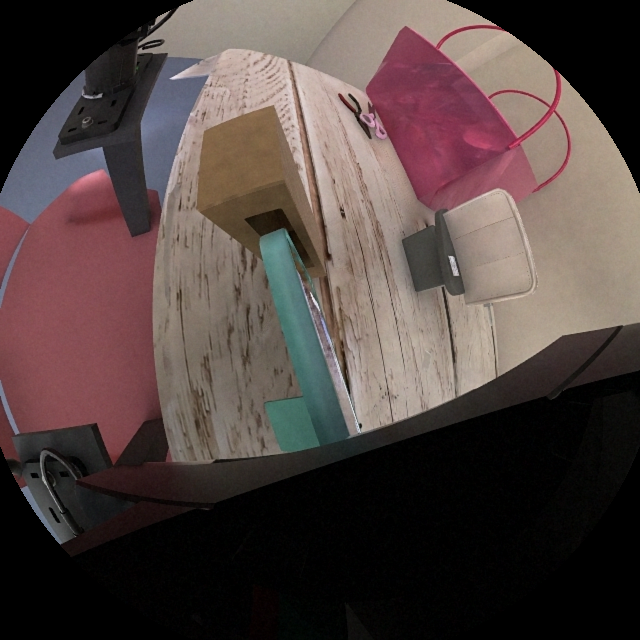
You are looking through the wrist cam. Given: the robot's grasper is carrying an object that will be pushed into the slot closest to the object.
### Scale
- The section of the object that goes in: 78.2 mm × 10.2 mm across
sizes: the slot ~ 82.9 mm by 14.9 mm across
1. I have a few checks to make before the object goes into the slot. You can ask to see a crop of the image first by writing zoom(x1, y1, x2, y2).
zoom(90, 110, 400, 420)
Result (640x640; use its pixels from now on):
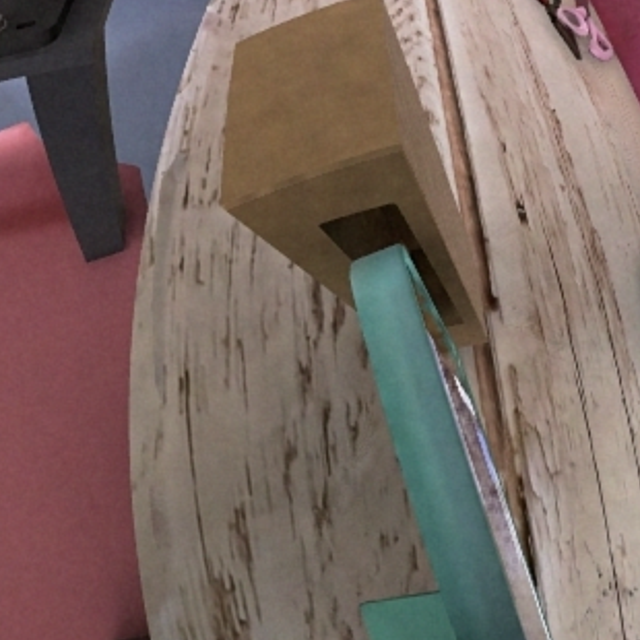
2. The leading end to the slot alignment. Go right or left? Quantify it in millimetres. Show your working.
Leading end at [413, 308], slot at [412, 287]
Gap along the axis ≈ 5.6 mm
Pushed straight in, it lands at [410, 287]
Its miss has a component of 1.2 px left
Scale that way ≈ 3.98 px/mm
Offset = 1.2 / 3.98 = 0.3 mm
Answer: Right, 0.3 mm
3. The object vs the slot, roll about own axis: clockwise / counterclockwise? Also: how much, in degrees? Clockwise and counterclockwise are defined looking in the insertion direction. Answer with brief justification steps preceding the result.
Across its leading end, its midline runs from [394, 315] to [433, 301]
Matched to the slot, that would run from [395, 315] to [433, 300]
So it's rolled about 2° clockwise
Answer: Clockwise, 2°
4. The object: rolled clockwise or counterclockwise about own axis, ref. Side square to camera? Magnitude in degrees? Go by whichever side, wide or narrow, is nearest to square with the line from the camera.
Counterclockwise, 6°
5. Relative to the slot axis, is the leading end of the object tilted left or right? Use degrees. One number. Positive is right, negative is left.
-7
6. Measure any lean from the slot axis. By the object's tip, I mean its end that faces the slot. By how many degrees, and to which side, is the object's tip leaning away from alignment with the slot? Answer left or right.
7 degrees, left
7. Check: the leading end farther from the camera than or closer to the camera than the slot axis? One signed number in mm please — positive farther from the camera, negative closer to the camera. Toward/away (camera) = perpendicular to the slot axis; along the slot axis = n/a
-0.1
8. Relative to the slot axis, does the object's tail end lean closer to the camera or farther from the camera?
Closer
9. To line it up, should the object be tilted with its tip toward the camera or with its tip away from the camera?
Tilt it 7° with its tip toward the camera.
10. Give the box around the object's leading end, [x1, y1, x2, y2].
[350, 236, 453, 352]
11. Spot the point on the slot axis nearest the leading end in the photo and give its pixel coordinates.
[415, 308]
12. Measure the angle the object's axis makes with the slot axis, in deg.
10°
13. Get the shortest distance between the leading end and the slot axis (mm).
0.3 mm
